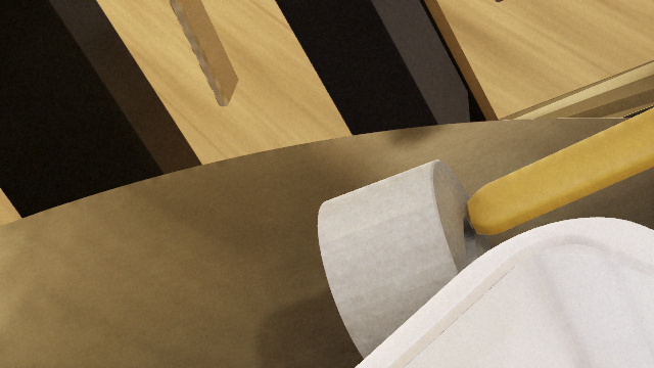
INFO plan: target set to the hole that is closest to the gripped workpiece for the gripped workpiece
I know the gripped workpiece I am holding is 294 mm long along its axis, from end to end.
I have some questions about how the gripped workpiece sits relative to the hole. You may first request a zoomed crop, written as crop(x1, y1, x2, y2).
crop(364, 40, 654, 330)
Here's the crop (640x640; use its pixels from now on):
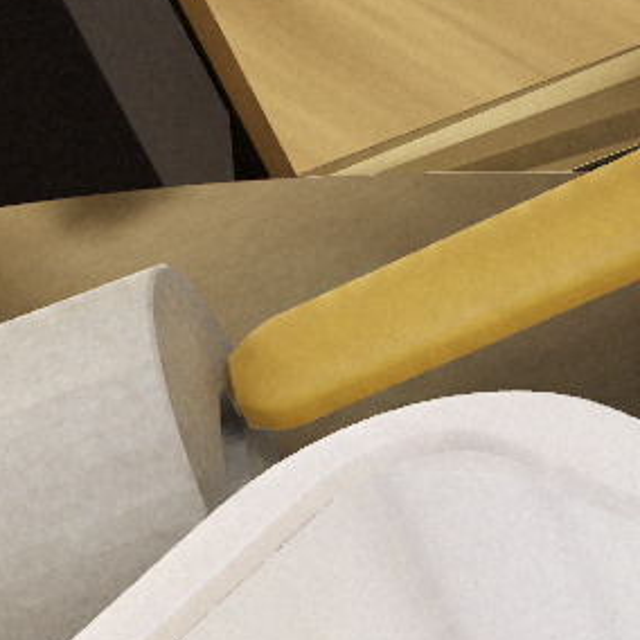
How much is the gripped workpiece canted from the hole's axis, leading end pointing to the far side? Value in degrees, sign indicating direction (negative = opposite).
-3
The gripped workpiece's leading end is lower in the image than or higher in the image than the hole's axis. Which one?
Higher
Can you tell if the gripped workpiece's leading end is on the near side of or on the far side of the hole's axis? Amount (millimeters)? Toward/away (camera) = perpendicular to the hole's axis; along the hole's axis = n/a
Far side, 7 mm
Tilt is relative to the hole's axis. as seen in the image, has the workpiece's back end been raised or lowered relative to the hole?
it's been raised.
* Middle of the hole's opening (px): (235, 459)
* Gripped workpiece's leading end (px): (239, 392)
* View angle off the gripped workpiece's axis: 82 deg
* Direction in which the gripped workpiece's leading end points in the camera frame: [-0.90, 0.38, 0.21]
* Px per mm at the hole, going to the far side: 1.7
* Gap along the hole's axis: 2 mm
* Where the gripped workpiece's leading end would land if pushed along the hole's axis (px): (225, 397)
